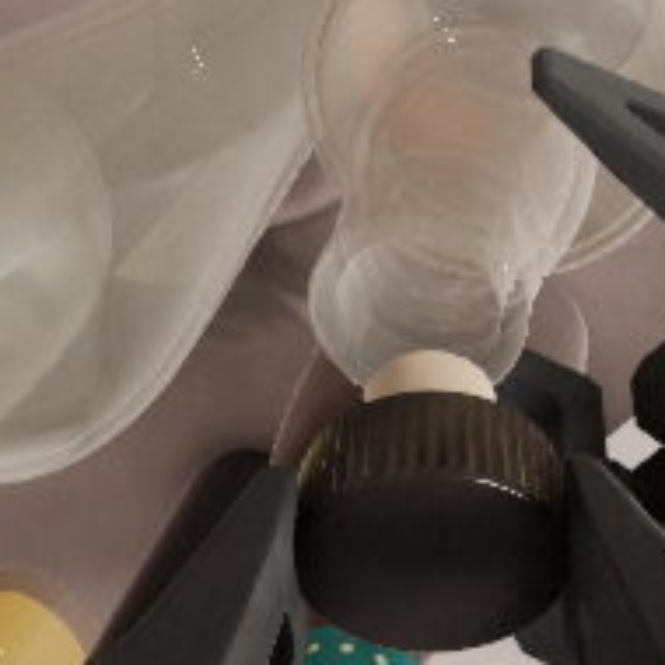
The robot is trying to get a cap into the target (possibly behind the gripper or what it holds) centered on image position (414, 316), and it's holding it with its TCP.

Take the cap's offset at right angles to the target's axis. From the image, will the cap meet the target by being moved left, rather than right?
Yes

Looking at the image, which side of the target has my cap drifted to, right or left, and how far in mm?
Right, 5 mm

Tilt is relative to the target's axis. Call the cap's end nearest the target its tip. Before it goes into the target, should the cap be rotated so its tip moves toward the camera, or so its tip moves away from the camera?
It should be rotated so its tip moves away from the camera.

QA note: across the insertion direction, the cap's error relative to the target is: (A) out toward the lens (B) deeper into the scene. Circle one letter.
A

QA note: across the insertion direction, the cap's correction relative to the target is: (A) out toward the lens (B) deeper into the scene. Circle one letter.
B

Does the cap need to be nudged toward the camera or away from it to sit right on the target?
Away from it

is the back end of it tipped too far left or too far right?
right

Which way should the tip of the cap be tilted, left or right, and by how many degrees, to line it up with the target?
Right, 12 degrees
